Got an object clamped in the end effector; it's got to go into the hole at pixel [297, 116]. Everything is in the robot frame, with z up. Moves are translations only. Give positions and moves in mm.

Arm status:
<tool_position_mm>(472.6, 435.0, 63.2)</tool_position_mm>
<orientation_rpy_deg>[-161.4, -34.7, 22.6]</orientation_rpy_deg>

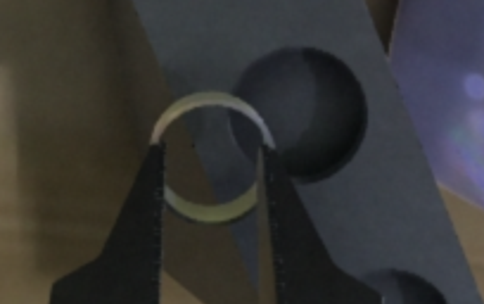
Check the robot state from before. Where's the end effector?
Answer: (472.6, 435.0, 63.2)
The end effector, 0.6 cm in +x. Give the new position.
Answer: (478.6, 435.0, 63.2)
